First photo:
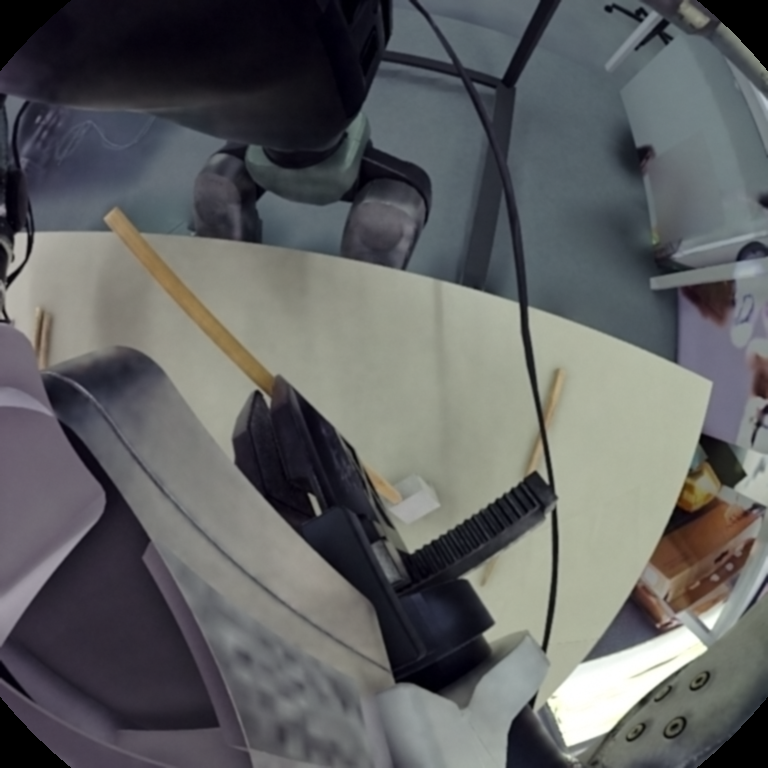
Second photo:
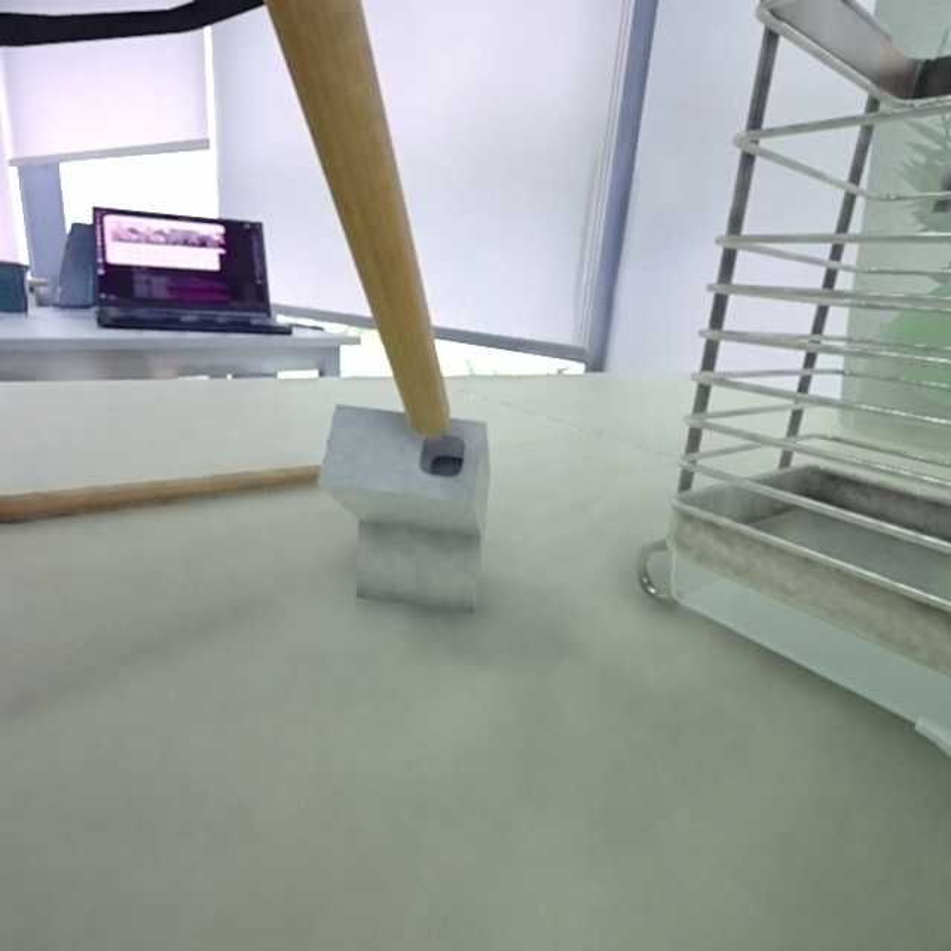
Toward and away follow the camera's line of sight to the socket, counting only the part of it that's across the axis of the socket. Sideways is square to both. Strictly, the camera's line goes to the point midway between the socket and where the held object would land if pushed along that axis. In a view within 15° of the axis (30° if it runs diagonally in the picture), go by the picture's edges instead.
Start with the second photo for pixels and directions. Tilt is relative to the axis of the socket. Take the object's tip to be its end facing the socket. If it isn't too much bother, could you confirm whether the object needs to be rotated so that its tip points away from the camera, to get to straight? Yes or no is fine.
Yes
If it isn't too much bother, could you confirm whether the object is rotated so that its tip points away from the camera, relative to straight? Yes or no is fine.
No
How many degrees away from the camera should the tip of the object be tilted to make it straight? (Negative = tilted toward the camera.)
11.8°
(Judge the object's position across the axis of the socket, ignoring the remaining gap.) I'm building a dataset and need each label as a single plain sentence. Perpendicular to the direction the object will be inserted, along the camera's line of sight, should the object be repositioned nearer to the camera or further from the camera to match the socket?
It should be repositioned nearer to the camera.
